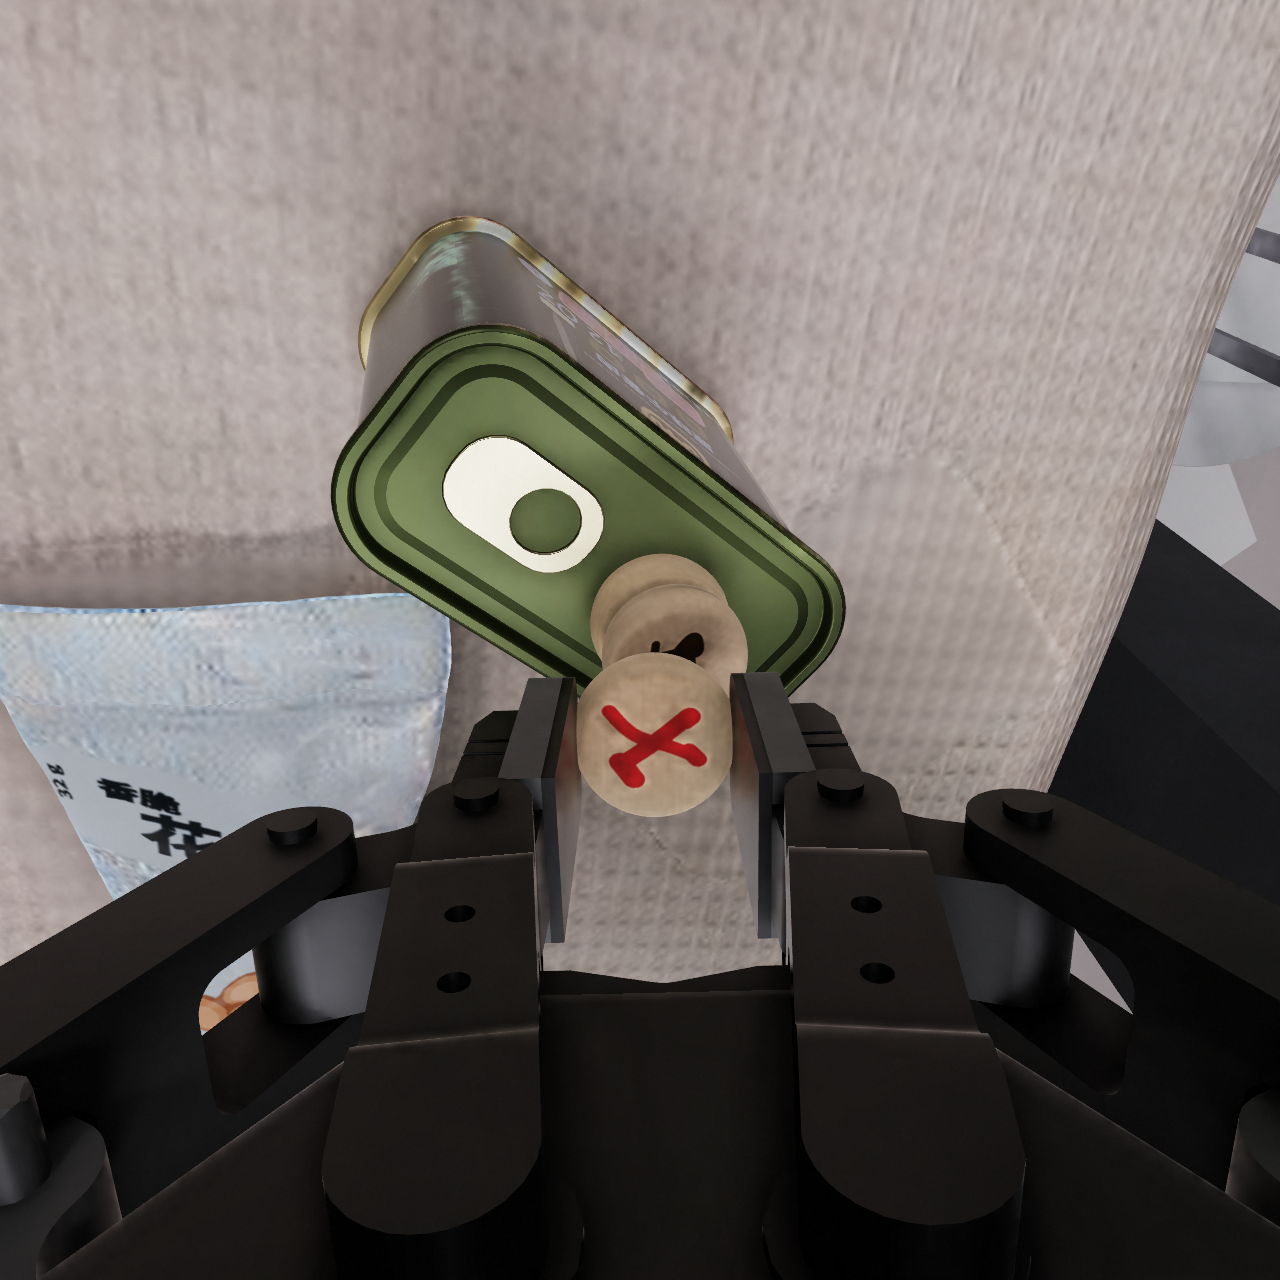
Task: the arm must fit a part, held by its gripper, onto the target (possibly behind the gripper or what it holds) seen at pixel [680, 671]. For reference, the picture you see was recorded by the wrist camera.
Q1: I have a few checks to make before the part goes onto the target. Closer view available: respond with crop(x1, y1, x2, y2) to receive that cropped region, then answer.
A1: crop(440, 460, 820, 840)
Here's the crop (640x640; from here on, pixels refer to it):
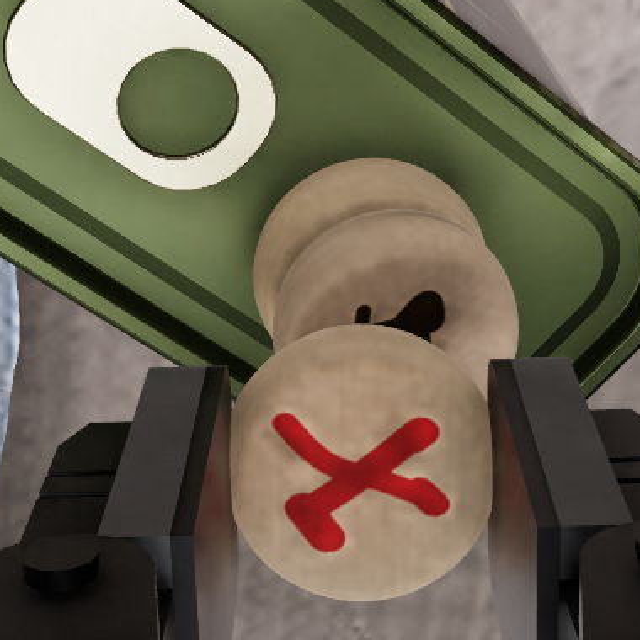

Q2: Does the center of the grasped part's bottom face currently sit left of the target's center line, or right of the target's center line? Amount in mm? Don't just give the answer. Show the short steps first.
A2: Leading end at (360, 441), target at (405, 356)
Gap along the axis ≈ 13.0 mm
Pushed straight on, it lands at (336, 364)
Its miss has a component of 67.7 px left
Scale that way ≈ 10.17 px/mm
Offset = 67.7 / 10.17 = 6.7 mm
So: left, 6.7 mm

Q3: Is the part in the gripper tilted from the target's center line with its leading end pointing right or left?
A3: right

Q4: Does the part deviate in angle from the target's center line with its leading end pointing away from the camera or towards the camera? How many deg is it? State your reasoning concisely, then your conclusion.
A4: If it were straight, the part would be seen about 37° from end-on
It's seen about 21° from end-on
Its rear end leans 37 - 21 = 16° towards the camera, so its leading end points away from the camera
So: away, 16 degrees

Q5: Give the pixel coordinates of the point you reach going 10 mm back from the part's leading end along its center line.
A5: (361, 483)

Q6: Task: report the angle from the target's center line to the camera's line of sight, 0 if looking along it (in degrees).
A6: 35 degrees

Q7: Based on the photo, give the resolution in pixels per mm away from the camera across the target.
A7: 8.3
